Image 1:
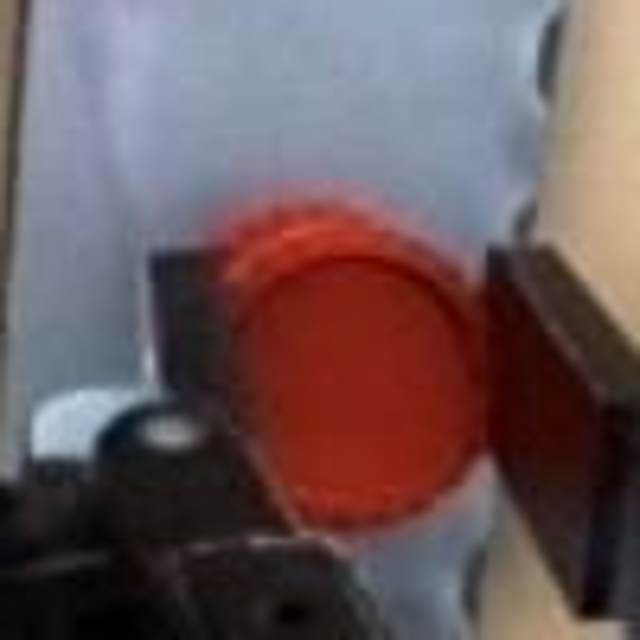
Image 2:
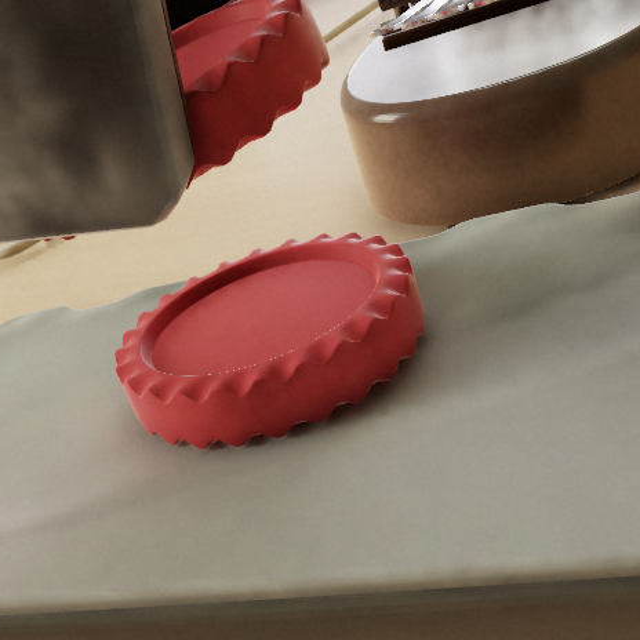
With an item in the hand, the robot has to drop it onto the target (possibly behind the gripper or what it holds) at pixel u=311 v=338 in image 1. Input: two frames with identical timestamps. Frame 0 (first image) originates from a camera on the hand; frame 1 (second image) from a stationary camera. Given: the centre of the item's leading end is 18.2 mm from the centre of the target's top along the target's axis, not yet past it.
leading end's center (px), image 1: (338, 372)
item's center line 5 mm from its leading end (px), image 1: (347, 379)
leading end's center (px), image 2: (176, 142)
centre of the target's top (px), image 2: (256, 305)
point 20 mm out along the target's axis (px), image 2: (185, 115)
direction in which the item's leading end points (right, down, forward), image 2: [0.47, 0.72, 0.51]
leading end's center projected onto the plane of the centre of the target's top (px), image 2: (241, 312)
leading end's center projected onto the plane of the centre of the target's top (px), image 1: (304, 327)
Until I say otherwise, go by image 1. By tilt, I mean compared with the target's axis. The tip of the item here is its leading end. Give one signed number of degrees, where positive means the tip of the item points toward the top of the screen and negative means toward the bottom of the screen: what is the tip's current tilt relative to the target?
-8
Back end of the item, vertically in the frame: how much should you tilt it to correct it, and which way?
8°, down
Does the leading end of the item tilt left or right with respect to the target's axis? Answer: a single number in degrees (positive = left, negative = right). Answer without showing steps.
-3
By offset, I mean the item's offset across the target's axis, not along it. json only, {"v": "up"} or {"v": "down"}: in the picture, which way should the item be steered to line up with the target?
{"v": "down"}
